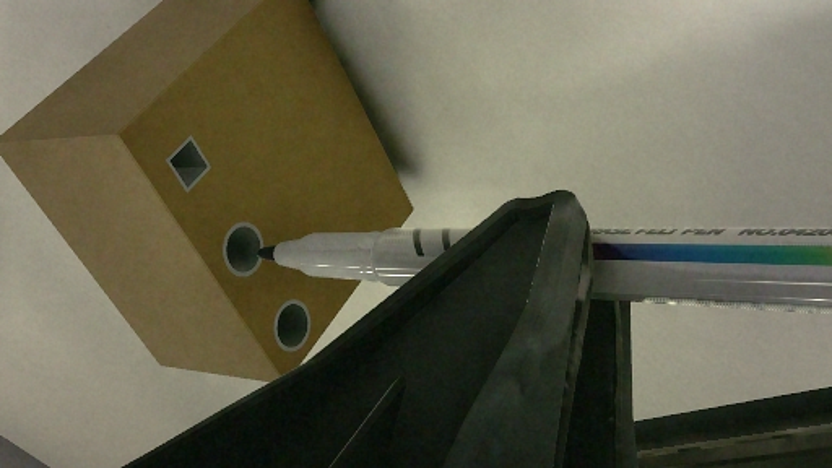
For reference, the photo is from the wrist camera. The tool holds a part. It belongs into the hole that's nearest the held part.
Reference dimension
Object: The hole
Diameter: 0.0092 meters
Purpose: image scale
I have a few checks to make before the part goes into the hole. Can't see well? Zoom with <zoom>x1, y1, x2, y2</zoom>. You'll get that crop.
<zoom>150, 100, 370, 320</zoom>
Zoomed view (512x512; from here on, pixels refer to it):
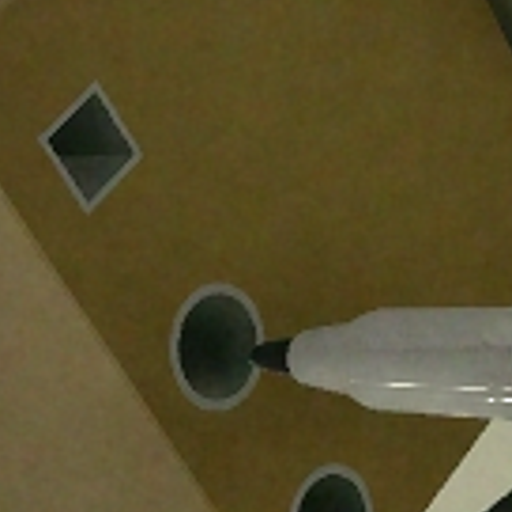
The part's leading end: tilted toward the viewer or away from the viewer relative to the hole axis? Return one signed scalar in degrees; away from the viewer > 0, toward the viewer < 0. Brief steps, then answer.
If it were straight, the part would be seen about 44° from end-on
It's seen about 39° from end-on
Its tail end leans 44 - 39 = 5° toward the viewer, so its leading end points away from the viewer
So: +5
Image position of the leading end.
[254, 355]
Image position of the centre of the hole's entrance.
[218, 346]
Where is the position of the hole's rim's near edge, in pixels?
[178, 345]
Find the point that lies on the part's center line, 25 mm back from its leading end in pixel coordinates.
[456, 361]
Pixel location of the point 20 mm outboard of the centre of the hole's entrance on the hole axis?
[388, 353]
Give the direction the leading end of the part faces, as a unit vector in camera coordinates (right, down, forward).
[-0.74, -0.01, 0.67]
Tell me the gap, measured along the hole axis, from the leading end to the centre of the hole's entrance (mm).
4.2 mm
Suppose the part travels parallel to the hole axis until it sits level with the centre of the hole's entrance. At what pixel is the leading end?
[220, 354]
